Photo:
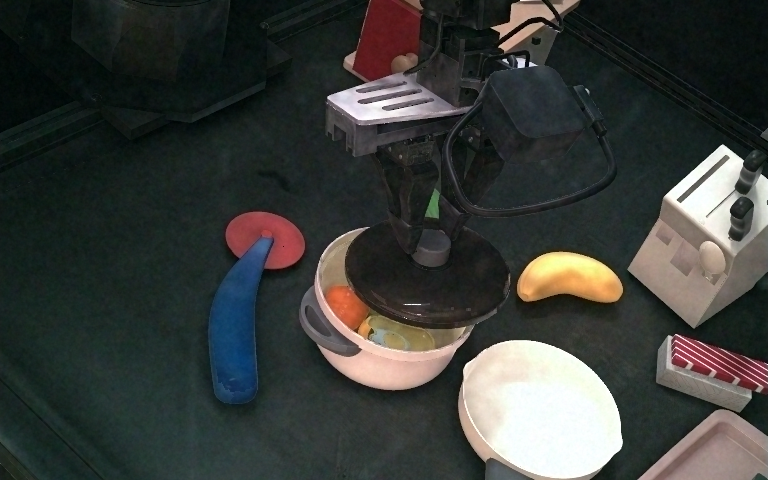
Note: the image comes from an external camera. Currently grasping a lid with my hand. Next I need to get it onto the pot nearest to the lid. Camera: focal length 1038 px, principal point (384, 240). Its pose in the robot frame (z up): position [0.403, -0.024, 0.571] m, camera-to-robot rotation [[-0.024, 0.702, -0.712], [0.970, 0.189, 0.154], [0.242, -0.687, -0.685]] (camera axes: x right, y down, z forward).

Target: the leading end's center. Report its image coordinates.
(427, 274)

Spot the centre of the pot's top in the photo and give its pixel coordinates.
(399, 286)

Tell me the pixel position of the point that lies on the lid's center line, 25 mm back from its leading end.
(432, 245)

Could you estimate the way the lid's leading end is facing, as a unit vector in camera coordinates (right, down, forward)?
[-0.11, 0.79, 0.60]

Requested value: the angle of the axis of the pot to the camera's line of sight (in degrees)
45°

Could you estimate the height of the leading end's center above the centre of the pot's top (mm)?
15 mm

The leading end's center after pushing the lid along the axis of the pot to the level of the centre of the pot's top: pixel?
(421, 288)

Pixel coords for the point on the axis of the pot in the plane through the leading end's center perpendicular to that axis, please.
(404, 272)

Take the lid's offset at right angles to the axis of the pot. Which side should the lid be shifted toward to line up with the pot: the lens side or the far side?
the lens side

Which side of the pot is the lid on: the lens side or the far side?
the far side

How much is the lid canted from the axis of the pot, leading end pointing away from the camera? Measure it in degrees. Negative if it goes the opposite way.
-5

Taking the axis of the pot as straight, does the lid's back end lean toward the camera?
No

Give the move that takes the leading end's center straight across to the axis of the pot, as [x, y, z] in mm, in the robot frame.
[1.7, -15.8, 0.0]

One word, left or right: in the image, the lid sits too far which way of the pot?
right

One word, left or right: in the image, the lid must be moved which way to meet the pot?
left

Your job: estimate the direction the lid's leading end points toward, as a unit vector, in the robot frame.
[0.13, 0.13, -0.98]

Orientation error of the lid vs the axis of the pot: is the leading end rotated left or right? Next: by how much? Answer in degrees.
Right, 9°

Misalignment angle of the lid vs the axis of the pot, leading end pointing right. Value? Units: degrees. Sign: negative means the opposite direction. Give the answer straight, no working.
+9
